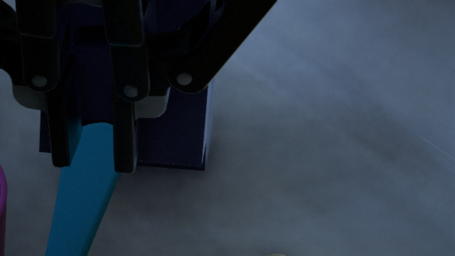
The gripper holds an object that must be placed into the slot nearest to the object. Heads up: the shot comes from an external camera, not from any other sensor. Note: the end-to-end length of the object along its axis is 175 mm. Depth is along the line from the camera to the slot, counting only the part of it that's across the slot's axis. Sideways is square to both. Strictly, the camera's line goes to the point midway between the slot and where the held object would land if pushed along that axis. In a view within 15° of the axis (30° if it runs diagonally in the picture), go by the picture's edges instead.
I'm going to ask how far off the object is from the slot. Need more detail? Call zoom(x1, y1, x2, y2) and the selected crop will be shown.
zoom(0, 40, 210, 250)
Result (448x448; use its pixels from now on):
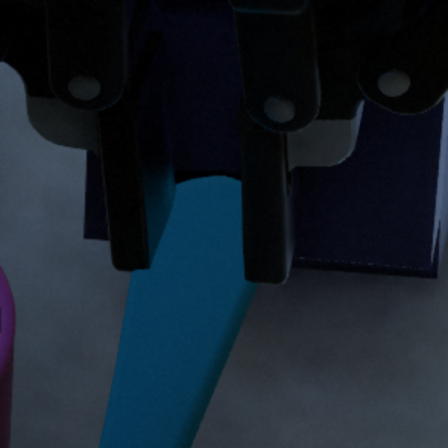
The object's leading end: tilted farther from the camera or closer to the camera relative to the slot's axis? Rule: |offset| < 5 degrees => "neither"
Closer
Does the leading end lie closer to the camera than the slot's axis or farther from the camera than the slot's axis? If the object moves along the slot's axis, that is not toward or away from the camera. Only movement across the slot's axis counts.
Closer
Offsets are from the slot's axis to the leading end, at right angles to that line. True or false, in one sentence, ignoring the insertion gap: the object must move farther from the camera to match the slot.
True, it must move farther from the camera.
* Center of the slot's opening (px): (219, 195)
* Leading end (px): (223, 184)
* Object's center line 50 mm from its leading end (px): (167, 368)
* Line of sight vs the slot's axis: 17 degrees
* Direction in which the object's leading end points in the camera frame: [0.08, -0.61, 0.79]
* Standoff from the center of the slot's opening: 2 mm
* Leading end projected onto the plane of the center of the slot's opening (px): (225, 181)
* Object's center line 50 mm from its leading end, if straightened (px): (175, 262)
